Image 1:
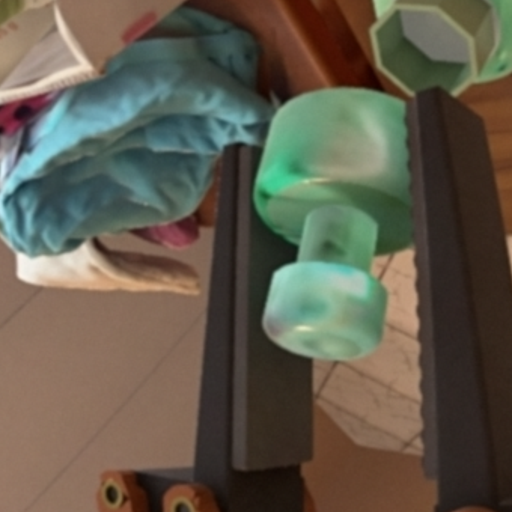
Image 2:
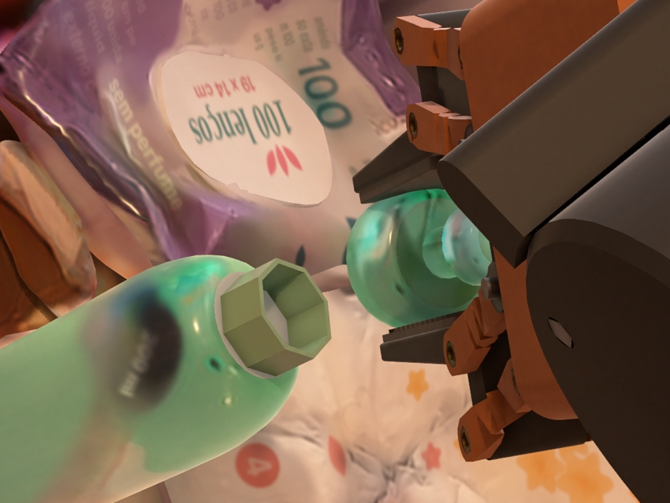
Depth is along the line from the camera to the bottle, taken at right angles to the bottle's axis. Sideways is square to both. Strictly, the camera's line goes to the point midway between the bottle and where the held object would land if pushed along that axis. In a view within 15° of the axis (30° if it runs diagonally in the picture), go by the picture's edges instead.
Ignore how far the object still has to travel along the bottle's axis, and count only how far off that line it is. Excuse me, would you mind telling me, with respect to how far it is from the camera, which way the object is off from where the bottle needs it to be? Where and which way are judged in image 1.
Too near the camera
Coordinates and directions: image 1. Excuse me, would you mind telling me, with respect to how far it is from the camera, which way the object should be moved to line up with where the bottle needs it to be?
Farther from the camera
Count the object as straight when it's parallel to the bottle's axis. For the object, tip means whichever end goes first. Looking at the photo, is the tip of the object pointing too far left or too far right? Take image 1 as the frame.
It's pointing too far left.
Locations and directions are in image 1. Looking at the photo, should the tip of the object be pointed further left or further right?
It should be pointed further right.
